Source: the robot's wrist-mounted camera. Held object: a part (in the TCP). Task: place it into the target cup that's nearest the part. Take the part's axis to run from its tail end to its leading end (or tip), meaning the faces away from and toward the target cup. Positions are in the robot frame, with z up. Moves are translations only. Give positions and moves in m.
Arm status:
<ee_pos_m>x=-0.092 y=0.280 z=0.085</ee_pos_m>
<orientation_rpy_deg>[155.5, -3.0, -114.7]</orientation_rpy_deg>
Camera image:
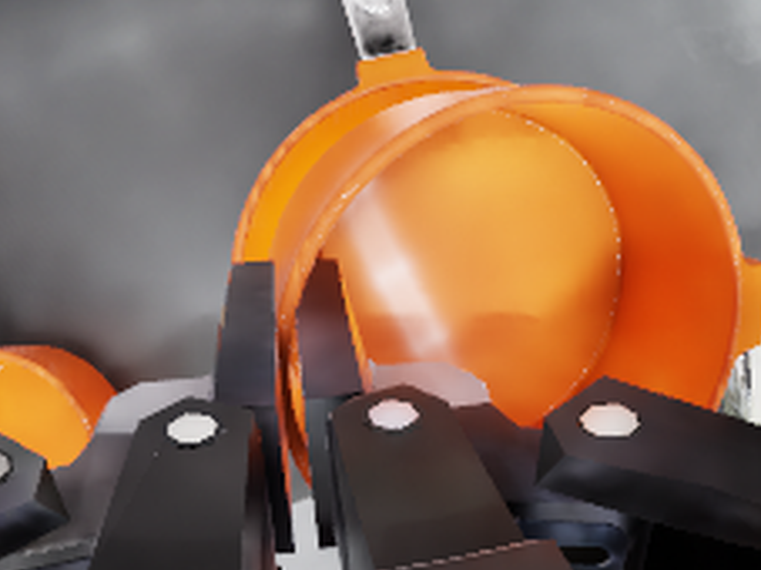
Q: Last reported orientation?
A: [155.5, -3.0, -114.7]

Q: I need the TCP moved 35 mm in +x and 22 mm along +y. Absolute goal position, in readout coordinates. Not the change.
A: x=-0.057 y=0.302 z=0.085
